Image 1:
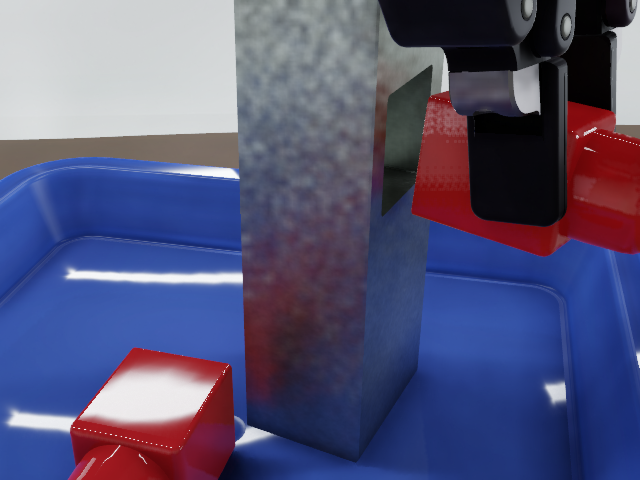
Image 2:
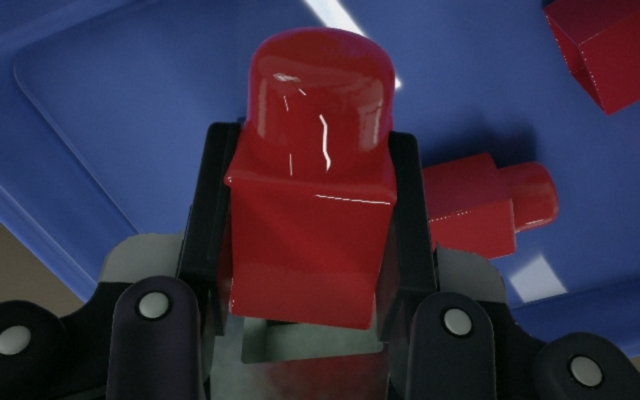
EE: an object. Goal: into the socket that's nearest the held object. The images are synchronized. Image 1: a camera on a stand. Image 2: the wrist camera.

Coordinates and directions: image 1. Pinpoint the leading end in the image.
(447, 146)
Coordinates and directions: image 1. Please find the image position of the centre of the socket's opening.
(407, 138)
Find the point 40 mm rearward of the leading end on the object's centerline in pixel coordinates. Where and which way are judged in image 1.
(594, 186)
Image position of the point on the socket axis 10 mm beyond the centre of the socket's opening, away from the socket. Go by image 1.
(442, 145)
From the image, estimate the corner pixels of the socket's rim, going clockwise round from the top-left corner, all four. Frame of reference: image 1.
(387, 96), (433, 63), (424, 174), (381, 218)
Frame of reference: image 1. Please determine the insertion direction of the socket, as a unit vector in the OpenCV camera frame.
[-0.90, -0.22, 0.38]
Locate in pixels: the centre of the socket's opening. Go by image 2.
(310, 301)
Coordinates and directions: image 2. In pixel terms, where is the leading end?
(307, 271)
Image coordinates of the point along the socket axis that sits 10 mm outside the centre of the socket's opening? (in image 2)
(305, 275)
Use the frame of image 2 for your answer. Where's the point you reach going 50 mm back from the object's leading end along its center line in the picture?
(322, 82)
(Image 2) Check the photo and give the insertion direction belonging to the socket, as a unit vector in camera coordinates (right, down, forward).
[0.10, 0.76, 0.64]
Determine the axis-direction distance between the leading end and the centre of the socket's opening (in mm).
11.4 mm
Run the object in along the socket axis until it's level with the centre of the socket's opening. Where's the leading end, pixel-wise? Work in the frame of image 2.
(312, 301)
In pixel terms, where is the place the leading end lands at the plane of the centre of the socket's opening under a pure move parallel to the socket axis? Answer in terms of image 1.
(407, 138)
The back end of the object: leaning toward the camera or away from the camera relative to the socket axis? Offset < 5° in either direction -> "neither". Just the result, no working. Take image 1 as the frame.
toward
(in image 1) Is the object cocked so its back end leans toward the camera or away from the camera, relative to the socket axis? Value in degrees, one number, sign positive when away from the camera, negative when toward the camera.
-9
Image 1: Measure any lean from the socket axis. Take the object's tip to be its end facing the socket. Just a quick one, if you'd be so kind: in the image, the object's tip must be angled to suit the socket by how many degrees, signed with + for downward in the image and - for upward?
+5°
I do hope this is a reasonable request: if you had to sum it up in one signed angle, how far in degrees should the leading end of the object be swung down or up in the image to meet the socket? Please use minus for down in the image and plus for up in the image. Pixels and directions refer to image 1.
-5°
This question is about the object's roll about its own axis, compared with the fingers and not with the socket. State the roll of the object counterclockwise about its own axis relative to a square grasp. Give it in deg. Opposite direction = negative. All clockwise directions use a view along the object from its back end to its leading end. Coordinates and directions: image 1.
-5
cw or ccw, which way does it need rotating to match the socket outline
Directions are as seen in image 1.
ccw
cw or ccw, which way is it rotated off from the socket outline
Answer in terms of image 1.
cw
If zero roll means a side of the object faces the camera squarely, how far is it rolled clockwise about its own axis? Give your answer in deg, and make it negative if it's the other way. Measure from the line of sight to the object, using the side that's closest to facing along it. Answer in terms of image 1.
-17
